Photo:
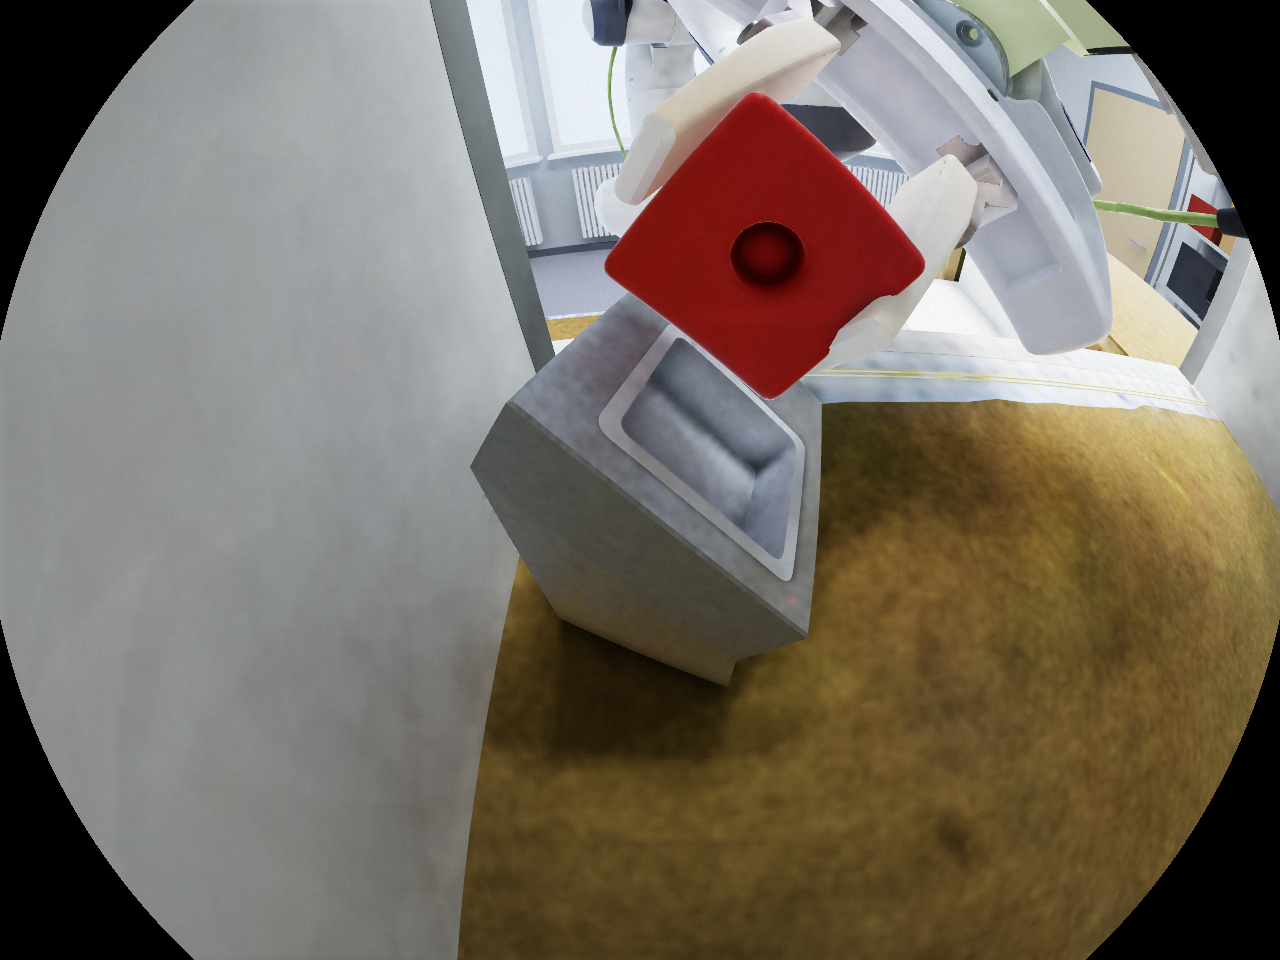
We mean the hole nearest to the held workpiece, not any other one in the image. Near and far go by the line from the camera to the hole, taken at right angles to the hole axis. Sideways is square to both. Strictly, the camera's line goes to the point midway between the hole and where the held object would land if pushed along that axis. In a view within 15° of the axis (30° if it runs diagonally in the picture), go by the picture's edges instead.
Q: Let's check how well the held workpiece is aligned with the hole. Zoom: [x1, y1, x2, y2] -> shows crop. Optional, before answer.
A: [170, 0, 830, 660]
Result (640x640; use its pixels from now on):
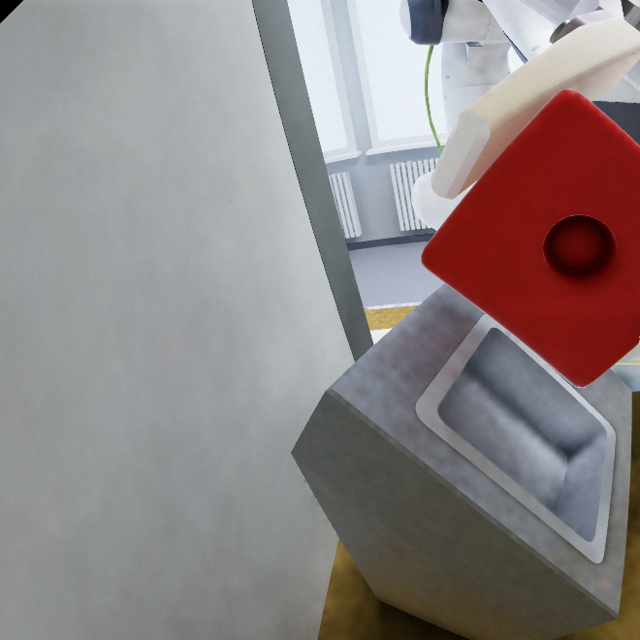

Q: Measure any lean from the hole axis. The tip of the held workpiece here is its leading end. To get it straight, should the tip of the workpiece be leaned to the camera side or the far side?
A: Lean it 5° to the far side.

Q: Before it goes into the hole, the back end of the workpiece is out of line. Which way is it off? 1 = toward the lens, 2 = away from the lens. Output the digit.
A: 2

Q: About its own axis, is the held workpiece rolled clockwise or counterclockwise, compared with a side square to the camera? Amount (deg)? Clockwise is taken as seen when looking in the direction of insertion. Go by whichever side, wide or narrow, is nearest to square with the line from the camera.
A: Counterclockwise, 11°

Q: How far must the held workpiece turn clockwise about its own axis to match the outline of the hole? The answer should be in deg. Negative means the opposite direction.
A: 8

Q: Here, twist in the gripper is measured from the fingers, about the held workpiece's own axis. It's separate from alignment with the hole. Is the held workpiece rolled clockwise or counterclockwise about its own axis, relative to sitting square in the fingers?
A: Counterclockwise

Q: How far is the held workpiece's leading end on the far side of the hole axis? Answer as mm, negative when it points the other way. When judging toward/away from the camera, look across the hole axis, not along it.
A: -0.5
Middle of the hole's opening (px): (540, 422)
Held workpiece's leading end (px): (509, 295)
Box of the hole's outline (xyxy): [432, 324, 607, 547]
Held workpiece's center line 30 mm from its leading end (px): (622, 180)
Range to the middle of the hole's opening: 9.0 cm
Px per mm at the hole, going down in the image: 4.8
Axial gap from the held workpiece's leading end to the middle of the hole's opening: 14.6 mm
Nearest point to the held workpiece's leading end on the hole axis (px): (591, 381)
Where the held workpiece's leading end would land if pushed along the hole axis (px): (464, 344)
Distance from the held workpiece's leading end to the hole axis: 22.3 mm
